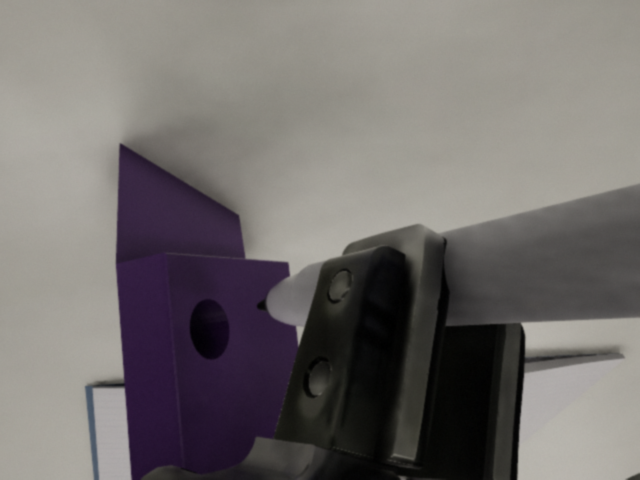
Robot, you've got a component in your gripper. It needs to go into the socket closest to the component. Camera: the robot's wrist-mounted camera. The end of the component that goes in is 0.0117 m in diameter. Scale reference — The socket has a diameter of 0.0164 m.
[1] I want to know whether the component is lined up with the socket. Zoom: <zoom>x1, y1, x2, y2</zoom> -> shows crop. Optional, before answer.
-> <zoom>170, 200, 410, 440</zoom>
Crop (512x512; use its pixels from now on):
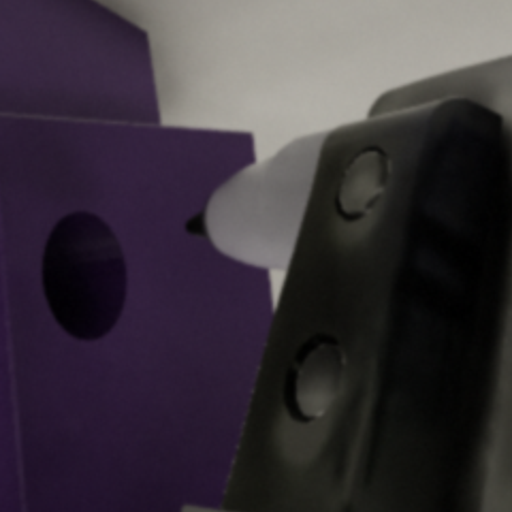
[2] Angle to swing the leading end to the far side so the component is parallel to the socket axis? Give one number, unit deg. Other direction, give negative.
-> -25
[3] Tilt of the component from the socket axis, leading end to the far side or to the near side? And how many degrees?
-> 25 degrees to the far side
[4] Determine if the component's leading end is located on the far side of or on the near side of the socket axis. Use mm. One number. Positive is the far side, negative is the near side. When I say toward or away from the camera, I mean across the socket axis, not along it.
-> 6.7
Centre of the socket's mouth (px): (86, 275)
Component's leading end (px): (195, 225)
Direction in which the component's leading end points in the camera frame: [-0.58, 0.16, 0.80]
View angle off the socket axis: 50 degrees
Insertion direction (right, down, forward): [-0.86, 0.18, 0.47]
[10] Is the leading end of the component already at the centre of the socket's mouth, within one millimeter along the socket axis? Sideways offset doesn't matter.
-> No
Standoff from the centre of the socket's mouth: 13.2 mm
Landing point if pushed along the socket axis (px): (114, 238)
